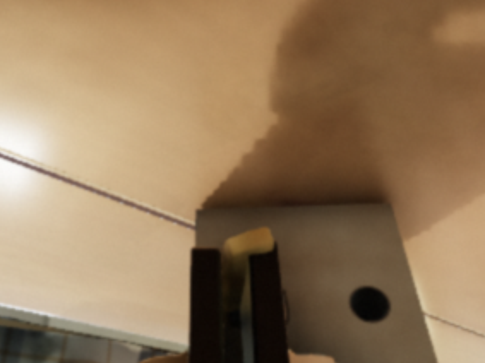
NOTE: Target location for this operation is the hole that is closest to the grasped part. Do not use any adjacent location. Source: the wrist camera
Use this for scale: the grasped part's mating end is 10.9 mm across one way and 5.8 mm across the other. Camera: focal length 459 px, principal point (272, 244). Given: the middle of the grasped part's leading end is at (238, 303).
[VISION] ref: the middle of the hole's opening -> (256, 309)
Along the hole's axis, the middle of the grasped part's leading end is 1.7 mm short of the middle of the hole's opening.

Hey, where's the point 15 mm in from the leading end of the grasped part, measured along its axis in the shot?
(244, 270)

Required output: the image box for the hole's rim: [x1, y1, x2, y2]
[227, 291, 285, 326]

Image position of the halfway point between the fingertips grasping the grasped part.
(231, 270)

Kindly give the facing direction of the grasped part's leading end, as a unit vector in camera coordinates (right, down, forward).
[-0.15, 0.63, 0.76]

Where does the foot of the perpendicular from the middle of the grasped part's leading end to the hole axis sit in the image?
(257, 306)

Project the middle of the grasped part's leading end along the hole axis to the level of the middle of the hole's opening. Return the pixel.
(238, 306)

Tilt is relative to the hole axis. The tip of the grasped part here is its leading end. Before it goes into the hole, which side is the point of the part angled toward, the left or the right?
It's angled toward the left.

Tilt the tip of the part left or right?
Right

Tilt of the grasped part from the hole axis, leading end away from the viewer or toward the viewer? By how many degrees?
3.7° toward

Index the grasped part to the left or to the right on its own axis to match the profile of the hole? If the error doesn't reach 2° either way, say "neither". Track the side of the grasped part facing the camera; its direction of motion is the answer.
left

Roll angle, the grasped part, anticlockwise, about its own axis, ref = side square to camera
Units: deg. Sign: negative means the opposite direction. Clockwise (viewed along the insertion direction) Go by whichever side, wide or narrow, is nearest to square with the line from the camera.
28.4

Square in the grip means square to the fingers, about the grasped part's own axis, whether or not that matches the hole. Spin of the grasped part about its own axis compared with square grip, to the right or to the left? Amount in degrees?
16.2° right
